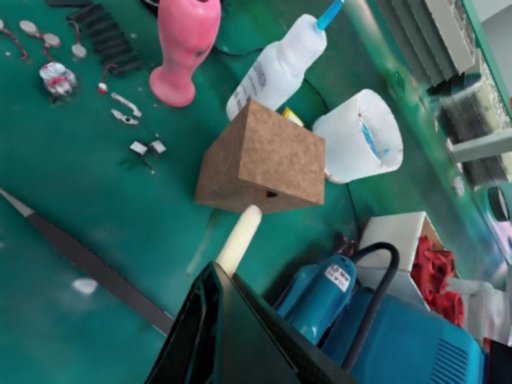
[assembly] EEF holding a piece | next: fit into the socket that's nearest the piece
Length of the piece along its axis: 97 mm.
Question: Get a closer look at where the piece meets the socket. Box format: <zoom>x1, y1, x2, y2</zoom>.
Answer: <zoom>170, 140, 300, 270</zoom>
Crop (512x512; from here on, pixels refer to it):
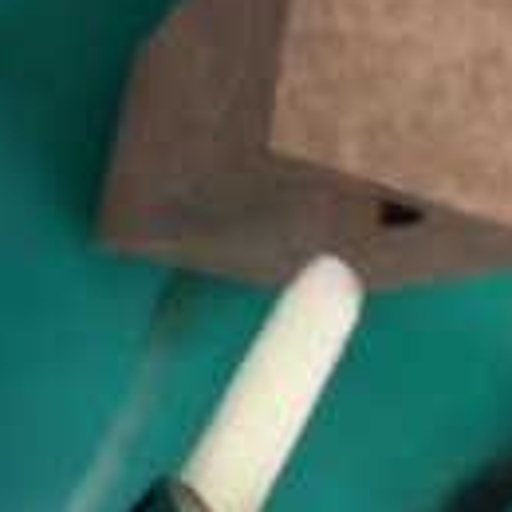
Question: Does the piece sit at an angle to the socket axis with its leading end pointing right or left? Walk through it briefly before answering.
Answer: Leading end at [341, 266]
30 mm back along its center line: [222, 477]
If it were straight, that would be at [310, 506]
The difference has a component of 89.9 px left
At about 8.28 px/mm, that's 89.9 / 8.28 = 10.9 mm
Its tail end leans asin(10.9 / 30) = 21° that way, so its leading end points right
Answer: right
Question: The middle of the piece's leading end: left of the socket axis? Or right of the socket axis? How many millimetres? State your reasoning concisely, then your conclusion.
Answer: Leading end at [341, 266], socket at [366, 209]
Gap along the axis ≈ 7.3 mm
Pushed straight in, it lands at [347, 214]
Its miss has a component of 18.2 px left
Scale that way ≈ 7.49 px/mm
Offset = 18.2 / 7.49 = 2.4 mm
Answer: 2.4 mm left
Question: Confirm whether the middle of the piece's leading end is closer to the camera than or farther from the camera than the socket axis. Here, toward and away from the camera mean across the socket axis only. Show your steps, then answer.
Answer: Leading end at [341, 266], socket at [366, 209]
Gap along the axis ≈ 7.3 mm
Pushed straight in, it lands at [347, 214]
Its miss has a component of 7.0 px farther from the camera
Scale that way ≈ 2.11 px/mm
Offset = 7.0 / 2.11 = 3.3 mm
Answer: farther
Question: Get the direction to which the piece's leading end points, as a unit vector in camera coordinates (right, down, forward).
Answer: [0.47, -0.81, 0.34]
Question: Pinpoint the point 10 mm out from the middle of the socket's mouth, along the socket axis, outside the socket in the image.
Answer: [357, 284]
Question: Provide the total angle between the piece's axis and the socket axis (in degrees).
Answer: 22
